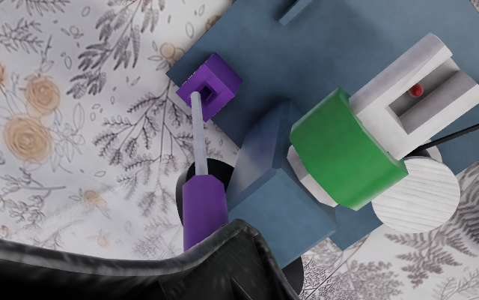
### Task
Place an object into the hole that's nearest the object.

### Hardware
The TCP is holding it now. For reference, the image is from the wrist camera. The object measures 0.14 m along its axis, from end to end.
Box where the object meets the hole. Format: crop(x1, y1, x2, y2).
crop(140, 30, 240, 130)
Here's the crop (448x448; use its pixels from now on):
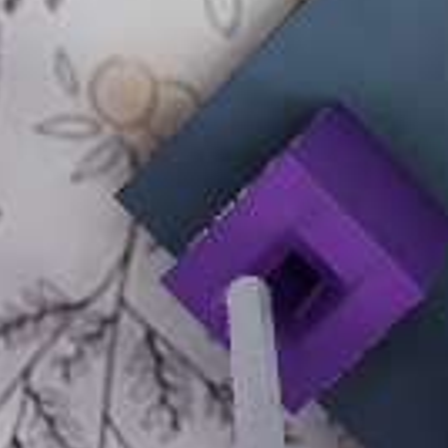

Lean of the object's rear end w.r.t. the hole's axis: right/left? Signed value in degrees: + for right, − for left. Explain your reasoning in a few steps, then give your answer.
Leading end at [248, 288]
30 mm back along its center line: [258, 411]
If it were straight, that would be at [185, 367]
The difference has a component of 67.5 px right
At about 8.99 px/mm, that's 67.5 / 8.99 = 7.5 mm
Its rear end leans asin(7.5 / 30) = 14° that way, so its leading end points left
=> 14

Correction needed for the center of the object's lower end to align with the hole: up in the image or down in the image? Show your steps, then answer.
Leading end at [248, 288], hole at [290, 288]
Gap along the axis ≈ 25.4 mm
Pushed straight in, it lands at [291, 233]
Its miss has a component of 54.4 px up in the image
Scale that way ≈ 7.35 px/mm
Offset = 54.4 / 7.35 = 7.4 mm
=> down

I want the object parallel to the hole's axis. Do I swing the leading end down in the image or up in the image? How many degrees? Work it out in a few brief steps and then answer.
Leading end at [248, 288]
30 mm back along its center line: [258, 411]
If it were straight, that would be at [185, 367]
The difference has a component of 44.7 px down in the image
At about 8.78 px/mm, that's 44.7 / 8.78 = 5.1 mm
Its rear end leans asin(5.1 / 30) = 10° that way, so its leading end points up in the image
=> 10° down

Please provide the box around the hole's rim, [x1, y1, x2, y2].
[232, 229, 348, 345]

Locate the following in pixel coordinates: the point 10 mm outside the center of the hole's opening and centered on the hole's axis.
[274, 310]

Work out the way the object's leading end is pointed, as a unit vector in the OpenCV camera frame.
[-0.11, -0.54, 0.83]

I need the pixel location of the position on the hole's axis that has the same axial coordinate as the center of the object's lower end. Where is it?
[247, 346]

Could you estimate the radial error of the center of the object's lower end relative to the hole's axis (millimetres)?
7.4
